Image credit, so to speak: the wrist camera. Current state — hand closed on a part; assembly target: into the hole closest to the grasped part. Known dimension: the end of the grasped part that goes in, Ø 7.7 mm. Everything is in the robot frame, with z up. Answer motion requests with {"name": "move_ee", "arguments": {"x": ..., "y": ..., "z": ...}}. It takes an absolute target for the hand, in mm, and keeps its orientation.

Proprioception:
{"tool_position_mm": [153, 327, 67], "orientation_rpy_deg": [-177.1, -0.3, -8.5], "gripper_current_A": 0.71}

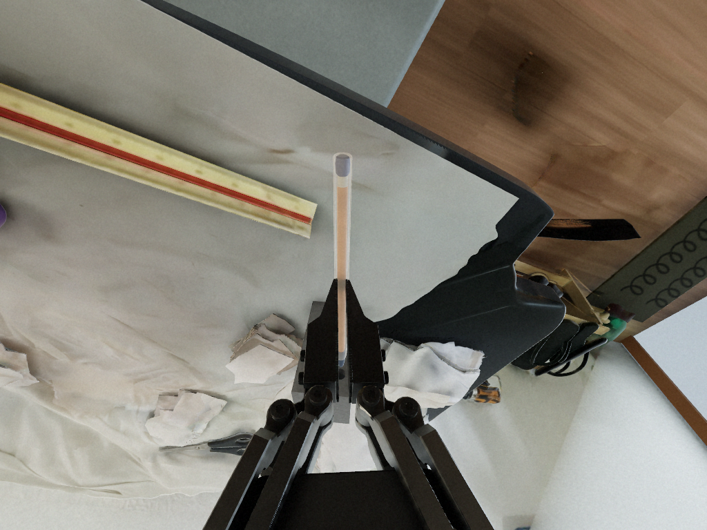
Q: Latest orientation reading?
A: [-177.1, -0.3, -8.5]
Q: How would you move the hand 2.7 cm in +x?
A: {"name": "move_ee", "arguments": {"x": 180, "y": 327, "z": 67}}
